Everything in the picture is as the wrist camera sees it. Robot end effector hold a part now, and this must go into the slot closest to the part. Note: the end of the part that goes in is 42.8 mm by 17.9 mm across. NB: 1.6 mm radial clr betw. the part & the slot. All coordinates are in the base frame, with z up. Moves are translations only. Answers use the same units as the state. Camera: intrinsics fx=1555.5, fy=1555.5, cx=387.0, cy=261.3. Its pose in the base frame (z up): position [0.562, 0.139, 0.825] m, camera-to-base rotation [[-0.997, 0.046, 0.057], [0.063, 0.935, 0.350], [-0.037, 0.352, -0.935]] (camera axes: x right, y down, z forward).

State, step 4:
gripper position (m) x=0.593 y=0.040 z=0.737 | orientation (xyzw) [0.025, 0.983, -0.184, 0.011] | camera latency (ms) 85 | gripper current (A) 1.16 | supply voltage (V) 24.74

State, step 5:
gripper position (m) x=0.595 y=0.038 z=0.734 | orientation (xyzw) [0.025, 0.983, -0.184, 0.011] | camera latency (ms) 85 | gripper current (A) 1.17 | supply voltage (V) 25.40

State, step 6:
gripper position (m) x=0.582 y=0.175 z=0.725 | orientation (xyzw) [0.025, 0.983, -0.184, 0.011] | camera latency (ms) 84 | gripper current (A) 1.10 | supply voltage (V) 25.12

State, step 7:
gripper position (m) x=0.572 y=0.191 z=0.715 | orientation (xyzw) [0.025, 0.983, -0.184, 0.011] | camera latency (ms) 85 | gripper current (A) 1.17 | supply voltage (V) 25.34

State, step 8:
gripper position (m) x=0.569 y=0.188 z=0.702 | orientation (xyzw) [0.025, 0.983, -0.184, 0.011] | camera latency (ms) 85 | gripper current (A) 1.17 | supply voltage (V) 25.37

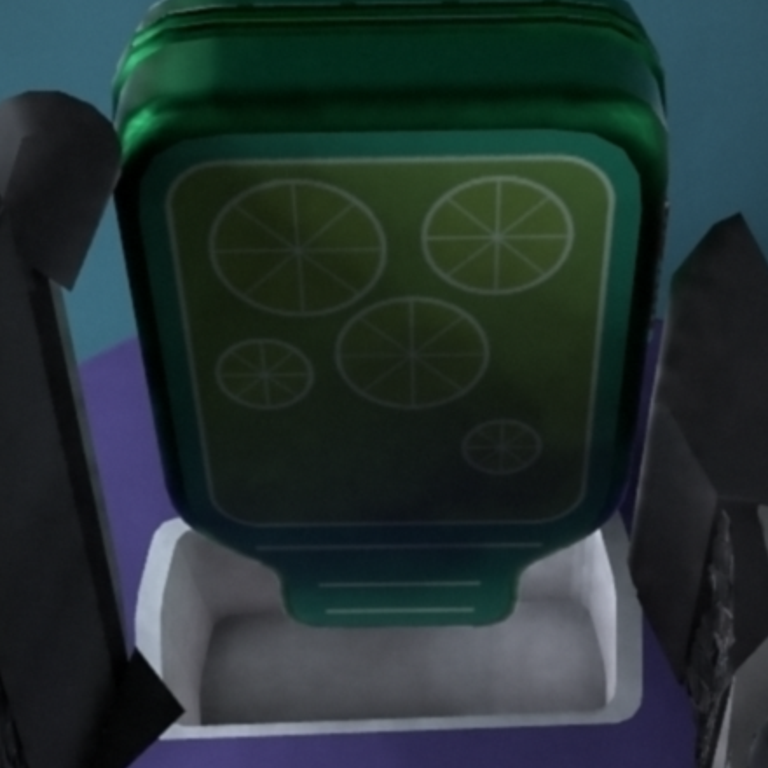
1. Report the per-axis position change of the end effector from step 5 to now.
x=-0.026 y=0.150 z=-0.032
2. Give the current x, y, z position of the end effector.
x=0.569 y=0.188 z=0.702
